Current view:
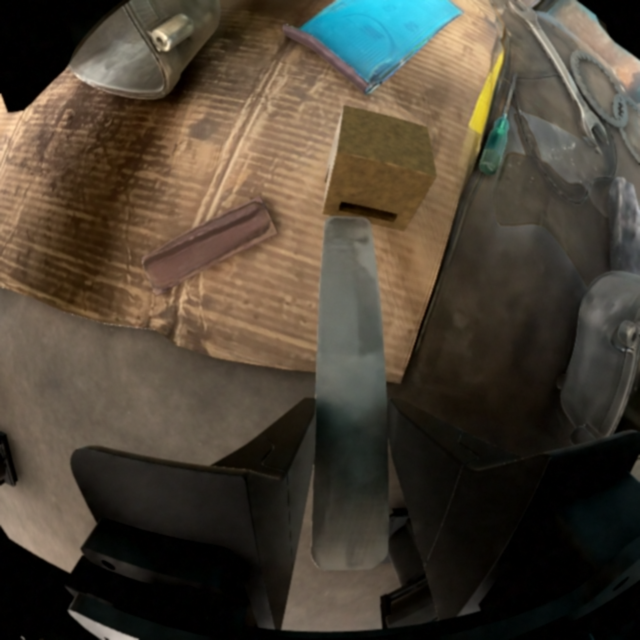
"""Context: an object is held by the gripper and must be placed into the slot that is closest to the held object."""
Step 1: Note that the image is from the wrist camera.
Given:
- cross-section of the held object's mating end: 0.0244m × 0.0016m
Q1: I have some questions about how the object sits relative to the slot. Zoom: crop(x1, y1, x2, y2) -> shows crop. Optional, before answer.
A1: crop(260, 160, 510, 410)
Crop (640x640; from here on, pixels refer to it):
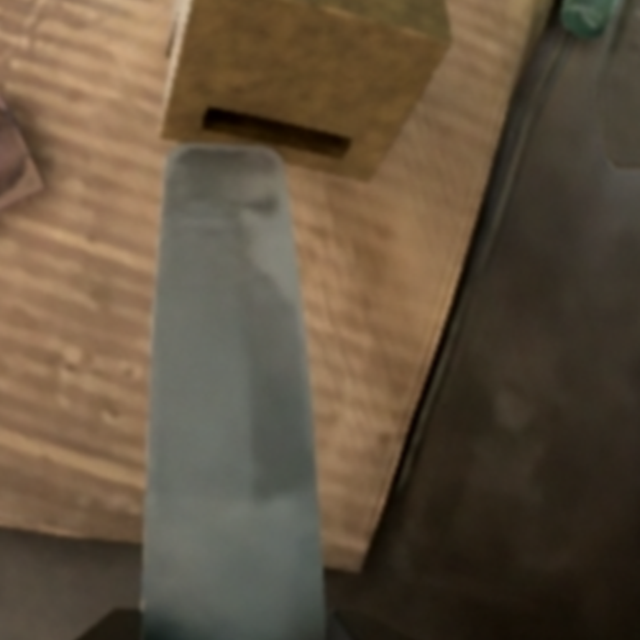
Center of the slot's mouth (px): (277, 132)
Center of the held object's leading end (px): (225, 146)
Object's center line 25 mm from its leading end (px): (229, 243)
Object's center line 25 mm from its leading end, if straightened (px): (215, 251)
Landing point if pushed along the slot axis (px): (227, 131)
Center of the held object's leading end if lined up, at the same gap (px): (276, 147)

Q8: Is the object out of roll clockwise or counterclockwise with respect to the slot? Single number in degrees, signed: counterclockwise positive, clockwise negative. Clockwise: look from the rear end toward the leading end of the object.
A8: 8

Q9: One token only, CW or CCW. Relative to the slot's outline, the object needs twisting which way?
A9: CW

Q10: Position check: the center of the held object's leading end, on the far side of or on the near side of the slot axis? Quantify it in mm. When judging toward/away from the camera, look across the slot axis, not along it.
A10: Far side, 1 mm

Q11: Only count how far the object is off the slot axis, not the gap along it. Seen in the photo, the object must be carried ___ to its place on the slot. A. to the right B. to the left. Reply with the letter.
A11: A

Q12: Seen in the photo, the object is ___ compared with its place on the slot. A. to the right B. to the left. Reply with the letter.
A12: B

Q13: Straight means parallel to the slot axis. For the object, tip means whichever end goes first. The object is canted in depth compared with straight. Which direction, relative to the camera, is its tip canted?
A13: Away from the camera

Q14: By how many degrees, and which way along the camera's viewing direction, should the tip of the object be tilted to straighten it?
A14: 6° toward the camera

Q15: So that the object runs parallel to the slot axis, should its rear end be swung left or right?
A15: Left

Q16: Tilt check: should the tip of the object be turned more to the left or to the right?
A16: right
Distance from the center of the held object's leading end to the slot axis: 10 mm
